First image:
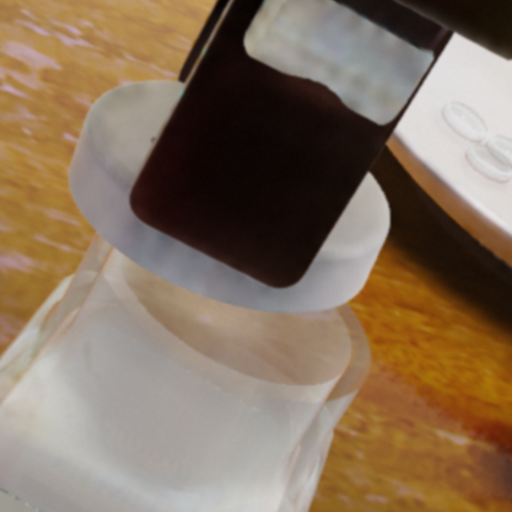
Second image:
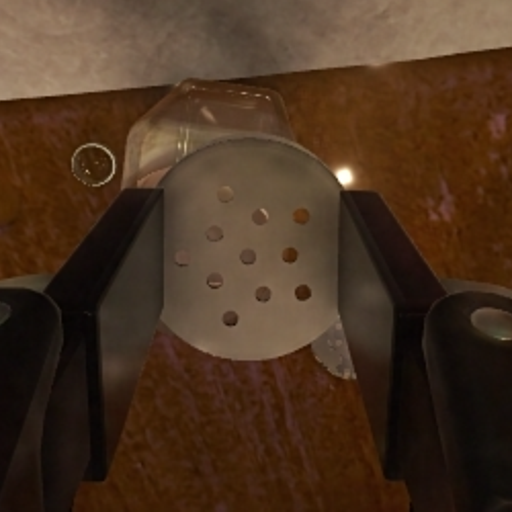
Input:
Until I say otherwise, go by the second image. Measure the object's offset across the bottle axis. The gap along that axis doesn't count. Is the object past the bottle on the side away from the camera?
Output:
No

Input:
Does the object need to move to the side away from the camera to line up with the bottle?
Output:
Yes

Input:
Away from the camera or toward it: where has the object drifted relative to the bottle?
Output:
Toward it

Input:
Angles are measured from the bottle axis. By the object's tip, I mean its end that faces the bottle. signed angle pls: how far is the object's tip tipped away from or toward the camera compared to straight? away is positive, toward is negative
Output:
+7°

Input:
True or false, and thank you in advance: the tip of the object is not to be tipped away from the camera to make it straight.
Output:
True

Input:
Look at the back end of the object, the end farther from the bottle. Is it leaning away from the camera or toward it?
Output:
Toward it

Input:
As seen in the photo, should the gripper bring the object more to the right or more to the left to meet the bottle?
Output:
It should bring it more to the left.

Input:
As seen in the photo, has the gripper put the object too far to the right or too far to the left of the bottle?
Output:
It has put it too far to the right.
